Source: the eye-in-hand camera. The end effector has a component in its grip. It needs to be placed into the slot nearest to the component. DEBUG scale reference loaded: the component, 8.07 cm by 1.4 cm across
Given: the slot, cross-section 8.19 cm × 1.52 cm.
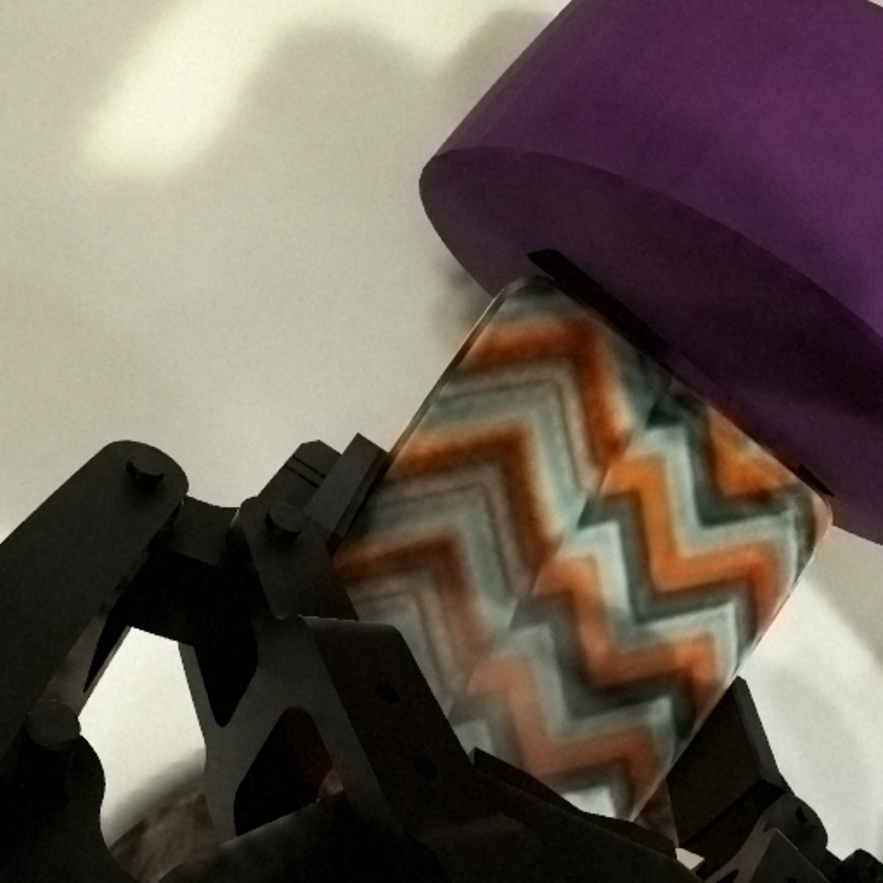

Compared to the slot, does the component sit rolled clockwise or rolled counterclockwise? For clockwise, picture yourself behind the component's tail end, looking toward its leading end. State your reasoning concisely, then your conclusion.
Across its leading end, its midline runs from [533, 273] to [821, 498]
Matched to the slot, that would run from [544, 268] to [801, 492]
So it's rolled about 11° counterclockwise
=> Counterclockwise
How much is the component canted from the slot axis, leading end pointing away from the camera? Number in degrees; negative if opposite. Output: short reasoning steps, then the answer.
If it were straight, the component would be seen about 76° from end-on
It's seen about 76° from end-on
Its tail end leans 76 - 76 = 0°
=> 0
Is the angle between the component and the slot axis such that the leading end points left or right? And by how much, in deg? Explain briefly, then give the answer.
Leading end at [690, 391]
50 mm back along its center line: [544, 607]
If it were straight, that would be at [547, 609]
The difference has a component of 3.8 px left
At about 5.27 px/mm, that's 3.8 / 5.27 = 0.7 mm
Its tail end leans asin(0.7 / 50) = 1° that way, so its leading end points right
=> 1° right
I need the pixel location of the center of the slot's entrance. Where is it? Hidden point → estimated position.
[696, 383]
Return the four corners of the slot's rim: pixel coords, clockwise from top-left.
[523, 254], [552, 246], [837, 498], [794, 483]
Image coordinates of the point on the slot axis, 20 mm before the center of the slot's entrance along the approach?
[641, 467]
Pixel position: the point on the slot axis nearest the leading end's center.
[689, 393]
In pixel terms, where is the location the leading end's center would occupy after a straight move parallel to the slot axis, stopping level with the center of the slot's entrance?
[697, 381]
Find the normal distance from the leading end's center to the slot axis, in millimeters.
1.8
